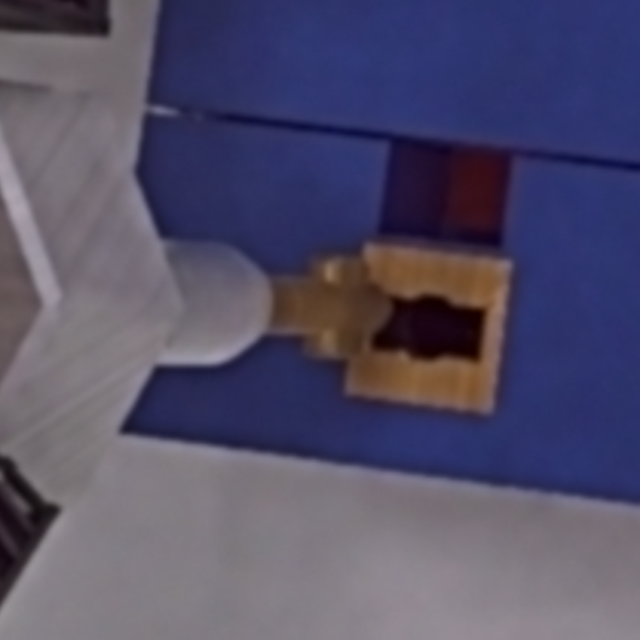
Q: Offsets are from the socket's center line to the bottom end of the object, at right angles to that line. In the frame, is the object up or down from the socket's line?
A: It's up from the line in the frame.

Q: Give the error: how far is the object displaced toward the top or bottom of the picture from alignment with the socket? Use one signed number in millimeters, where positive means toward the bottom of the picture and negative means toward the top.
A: -2 mm

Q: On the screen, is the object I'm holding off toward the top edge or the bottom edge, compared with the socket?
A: top

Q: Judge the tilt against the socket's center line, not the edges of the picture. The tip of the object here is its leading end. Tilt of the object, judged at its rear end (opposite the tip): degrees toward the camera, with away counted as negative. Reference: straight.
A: -15°

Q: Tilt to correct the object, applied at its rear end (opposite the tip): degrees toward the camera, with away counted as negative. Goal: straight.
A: 15°

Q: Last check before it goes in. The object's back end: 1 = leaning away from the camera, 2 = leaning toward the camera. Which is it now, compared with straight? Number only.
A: 1

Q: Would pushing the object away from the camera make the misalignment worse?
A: Yes
